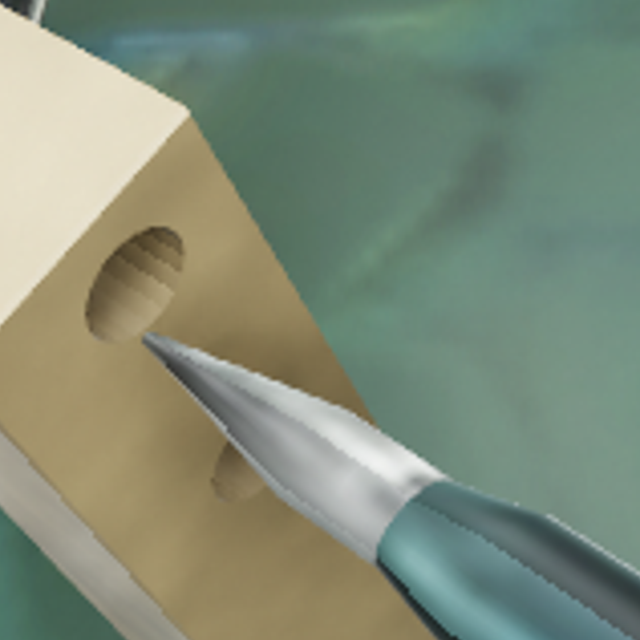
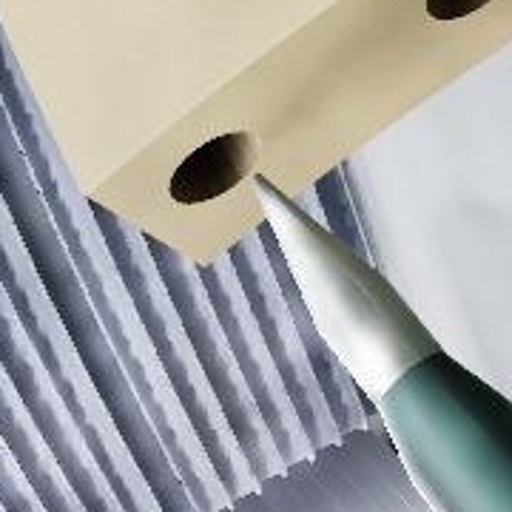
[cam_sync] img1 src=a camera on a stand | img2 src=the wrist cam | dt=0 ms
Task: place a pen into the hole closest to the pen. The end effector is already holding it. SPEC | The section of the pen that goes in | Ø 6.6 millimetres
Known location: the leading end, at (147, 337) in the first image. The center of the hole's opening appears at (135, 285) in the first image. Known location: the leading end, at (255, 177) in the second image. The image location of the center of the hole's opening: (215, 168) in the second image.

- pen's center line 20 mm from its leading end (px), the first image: (382, 503)
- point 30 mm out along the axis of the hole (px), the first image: (499, 519)
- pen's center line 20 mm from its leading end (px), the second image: (394, 357)
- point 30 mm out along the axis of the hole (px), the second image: (402, 472)
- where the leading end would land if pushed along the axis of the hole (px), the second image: (245, 159)
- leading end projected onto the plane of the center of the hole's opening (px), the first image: (127, 323)

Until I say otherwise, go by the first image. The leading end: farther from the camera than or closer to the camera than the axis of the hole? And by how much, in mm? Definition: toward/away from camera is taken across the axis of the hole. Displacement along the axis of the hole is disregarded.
1.7 mm farther

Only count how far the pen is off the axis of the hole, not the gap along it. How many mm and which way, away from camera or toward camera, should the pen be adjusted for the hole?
1.7 mm toward the camera.

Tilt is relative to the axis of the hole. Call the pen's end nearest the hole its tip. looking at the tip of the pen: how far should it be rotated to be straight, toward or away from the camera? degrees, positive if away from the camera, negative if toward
+4.8°

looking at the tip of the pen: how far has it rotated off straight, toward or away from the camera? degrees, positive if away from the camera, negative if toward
-4.8°

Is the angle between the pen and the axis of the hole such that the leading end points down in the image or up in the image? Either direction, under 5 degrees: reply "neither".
neither

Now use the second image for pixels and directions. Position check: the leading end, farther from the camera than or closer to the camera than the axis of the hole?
farther

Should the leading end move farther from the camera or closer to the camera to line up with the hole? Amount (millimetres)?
1.5 mm closer
